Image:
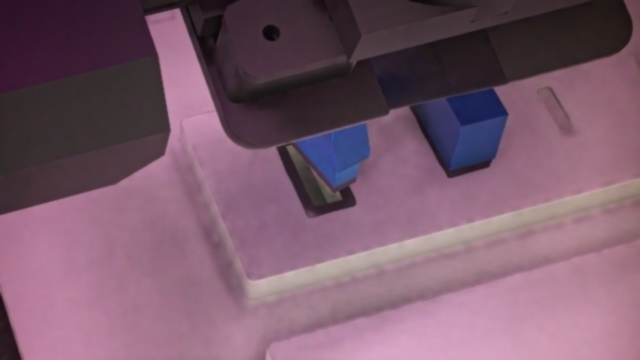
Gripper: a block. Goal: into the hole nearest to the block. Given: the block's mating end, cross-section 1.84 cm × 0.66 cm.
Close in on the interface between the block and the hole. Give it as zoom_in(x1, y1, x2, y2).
zoom_in(220, 120, 360, 260)
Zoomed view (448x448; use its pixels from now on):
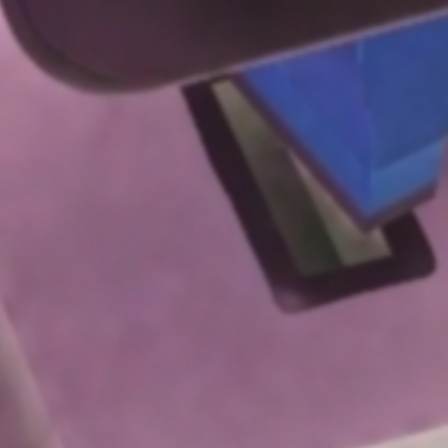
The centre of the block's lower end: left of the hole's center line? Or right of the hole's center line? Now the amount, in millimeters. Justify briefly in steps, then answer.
Lower end at [326, 131], hole at [300, 164]
Gap along the axis ≈ 1.5 mm
Pushed straight in, it lands at [324, 144]
Its miss has a component of 20.1 px right
Scale that way ≈ 13.69 px/mm
Offset = 20.1 / 13.69 = 1.5 mm
Answer: right, 1.5 mm
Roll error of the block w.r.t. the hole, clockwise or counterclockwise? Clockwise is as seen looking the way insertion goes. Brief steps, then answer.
Across its lower end, its midline runs from [289, 150] to [362, 112]
Matched to the hole, that would run from [284, 141] to [367, 121]
So it's rolled about 15° counterclockwise
Answer: counterclockwise
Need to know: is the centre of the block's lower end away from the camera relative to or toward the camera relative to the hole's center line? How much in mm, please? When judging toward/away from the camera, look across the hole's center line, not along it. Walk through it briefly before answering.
Lower end at [326, 131], hole at [300, 164]
Gap along the axis ≈ 1.5 mm
Pushed straight in, it lands at [324, 144]
Its miss has a component of 23.6 px away from the camera
Scale that way ≈ 10.68 px/mm
Offset = 23.6 / 10.68 = 2.2 mm
Answer: away, 2.2 mm
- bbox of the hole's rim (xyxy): [206, 54, 397, 278]
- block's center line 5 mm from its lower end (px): [332, 88]
